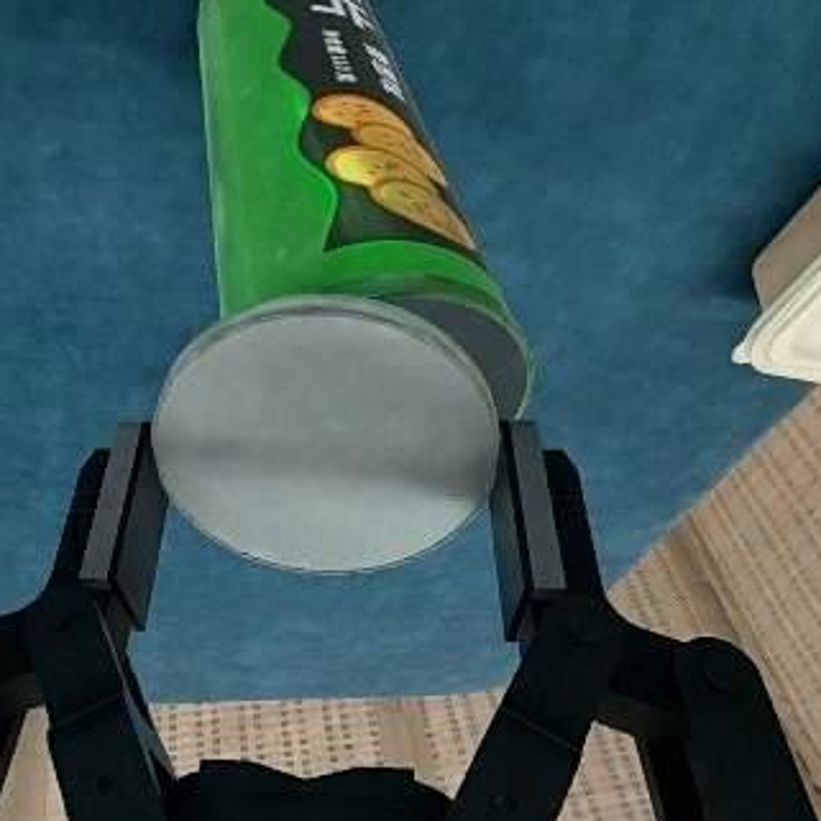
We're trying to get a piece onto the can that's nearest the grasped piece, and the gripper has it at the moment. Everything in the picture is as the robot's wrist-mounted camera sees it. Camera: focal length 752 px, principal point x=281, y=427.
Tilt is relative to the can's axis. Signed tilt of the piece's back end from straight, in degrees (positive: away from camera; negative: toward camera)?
-12.5°

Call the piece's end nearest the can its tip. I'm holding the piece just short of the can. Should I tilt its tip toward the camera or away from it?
Toward the camera.

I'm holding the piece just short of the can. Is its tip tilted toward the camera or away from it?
Away from the camera.

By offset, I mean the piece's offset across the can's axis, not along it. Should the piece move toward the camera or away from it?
away

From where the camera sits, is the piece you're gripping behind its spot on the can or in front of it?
In front

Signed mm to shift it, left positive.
-13 mm

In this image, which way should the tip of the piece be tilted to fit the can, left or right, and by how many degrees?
Left, 8.4 degrees
